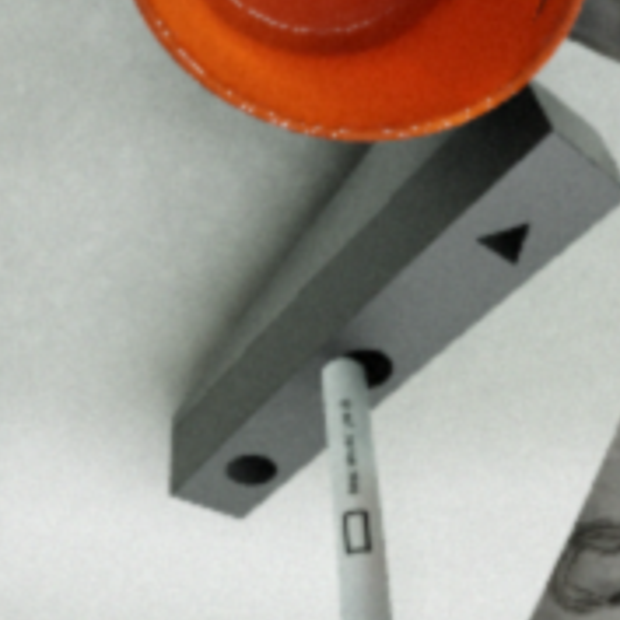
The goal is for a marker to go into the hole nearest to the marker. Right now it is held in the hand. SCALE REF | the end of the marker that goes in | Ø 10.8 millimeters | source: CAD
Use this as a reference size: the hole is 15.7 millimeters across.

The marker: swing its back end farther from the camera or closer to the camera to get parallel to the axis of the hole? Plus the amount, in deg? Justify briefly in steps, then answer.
If it were straight, the marker would be seen about 48° from end-on
It's seen about 44° from end-on
Its back end leans 48 - 44 = 4° closer to the camera, so its leading end points farther from the camera
Final answer: 4 degrees farther
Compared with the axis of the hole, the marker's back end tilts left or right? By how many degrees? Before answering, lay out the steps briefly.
Leading end at x=343, y=371
50 mm back along its center line: x=359, y=532
If it were straight, that would be at x=361, y=541
The difference has a component of 0.7 px left
At about 4.56 px/mm, that's 0.7 / 4.56 = 0.2 mm
Its back end leans asin(0.2 / 50) = 0° that way
Final answer: 0 degrees
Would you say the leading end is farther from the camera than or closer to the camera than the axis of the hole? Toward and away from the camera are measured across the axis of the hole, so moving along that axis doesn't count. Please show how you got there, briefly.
Leading end at x=343, y=371, hole at x=363, y=369
Gap along the axis ≈ 4.9 mm
Pushed straight in, it lands at x=341, y=357
Its miss has a component of 14.7 px closer to the camera
Scale that way ≈ 2.6 px/mm
Offset = 14.7 / 2.6 = 5.7 mm
Final answer: Closer
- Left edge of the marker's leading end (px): x=321, y=374
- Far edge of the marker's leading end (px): x=345, y=386
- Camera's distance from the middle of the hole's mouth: 23.1 cm
